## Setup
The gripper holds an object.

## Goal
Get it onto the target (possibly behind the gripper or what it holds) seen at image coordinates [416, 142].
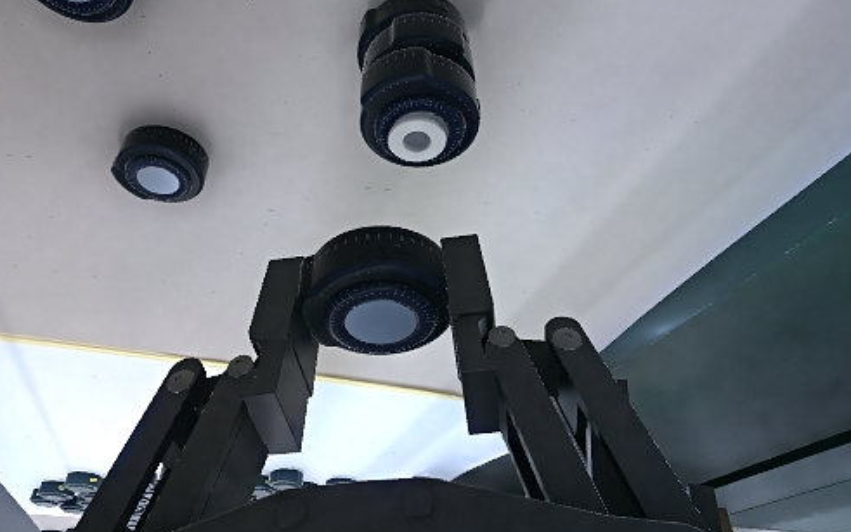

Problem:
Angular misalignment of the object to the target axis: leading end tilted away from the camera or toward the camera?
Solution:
away
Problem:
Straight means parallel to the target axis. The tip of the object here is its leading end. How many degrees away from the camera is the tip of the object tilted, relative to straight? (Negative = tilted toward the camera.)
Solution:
8°
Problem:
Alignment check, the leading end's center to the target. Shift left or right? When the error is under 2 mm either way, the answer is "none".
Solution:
right
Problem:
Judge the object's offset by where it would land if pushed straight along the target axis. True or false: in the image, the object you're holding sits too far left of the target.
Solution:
True
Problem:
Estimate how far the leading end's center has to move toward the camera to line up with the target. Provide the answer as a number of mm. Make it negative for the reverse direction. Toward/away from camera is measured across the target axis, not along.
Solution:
2.2
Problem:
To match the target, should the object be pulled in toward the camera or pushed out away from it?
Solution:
Pulled in
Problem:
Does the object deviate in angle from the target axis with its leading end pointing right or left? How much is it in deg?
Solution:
left, 2°
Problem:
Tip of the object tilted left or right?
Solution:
Left
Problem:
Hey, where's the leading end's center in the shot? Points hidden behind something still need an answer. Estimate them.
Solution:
(376, 275)
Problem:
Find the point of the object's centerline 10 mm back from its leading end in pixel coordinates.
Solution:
(376, 314)
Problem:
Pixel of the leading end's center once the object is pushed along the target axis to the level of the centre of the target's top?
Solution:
(380, 148)
